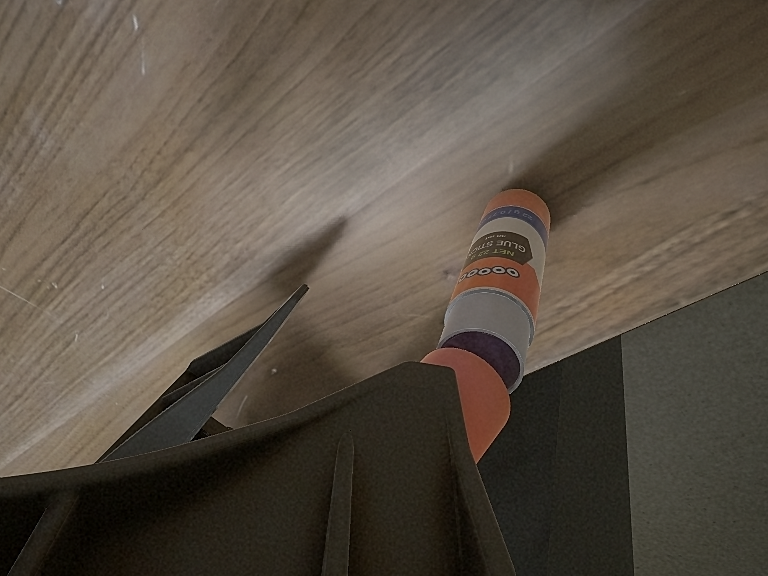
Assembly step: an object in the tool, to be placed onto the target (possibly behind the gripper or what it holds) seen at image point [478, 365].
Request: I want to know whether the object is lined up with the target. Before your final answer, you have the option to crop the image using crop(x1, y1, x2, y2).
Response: crop(400, 310, 570, 480)
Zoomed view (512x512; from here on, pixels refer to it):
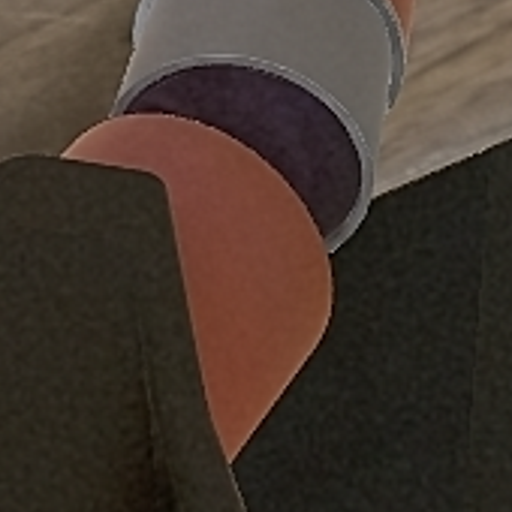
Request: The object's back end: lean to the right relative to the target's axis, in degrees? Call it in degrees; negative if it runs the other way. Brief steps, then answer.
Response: Leading end at [187, 249]
10 mm back along its center line: [134, 311]
If it were straight, that would be at [165, 327]
The difference has a component of 34.2 px to the left
At about 12.14 px/mm, that's 34.2 / 12.14 = 2.8 mm
Its back end leans asin(2.8 / 10) = 16° that way, so its leading end points to the right
So: -16
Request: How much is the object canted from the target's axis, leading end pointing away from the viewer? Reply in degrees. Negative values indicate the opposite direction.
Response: +1
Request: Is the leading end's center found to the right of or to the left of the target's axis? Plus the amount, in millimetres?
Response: left, 2.2 mm
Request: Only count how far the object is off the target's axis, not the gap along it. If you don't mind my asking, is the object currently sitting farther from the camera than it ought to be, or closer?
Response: farther
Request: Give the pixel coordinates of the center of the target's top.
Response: [235, 168]
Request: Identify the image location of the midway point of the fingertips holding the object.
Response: [44, 309]
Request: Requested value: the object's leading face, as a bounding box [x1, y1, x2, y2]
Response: [53, 112, 333, 380]
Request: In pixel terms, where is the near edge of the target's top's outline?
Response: [265, 61]
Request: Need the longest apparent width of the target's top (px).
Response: 275 px
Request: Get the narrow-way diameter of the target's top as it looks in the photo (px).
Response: 211 px
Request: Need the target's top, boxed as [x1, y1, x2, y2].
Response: [103, 56, 373, 273]
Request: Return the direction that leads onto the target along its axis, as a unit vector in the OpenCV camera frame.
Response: [0.29, -0.51, 0.81]
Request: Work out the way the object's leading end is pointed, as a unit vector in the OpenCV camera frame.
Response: [0.54, -0.39, 0.74]
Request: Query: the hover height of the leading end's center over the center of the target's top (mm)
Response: 9.2 mm
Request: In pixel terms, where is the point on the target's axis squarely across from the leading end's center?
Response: [218, 232]
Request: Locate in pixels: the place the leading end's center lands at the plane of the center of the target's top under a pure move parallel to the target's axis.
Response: [205, 184]
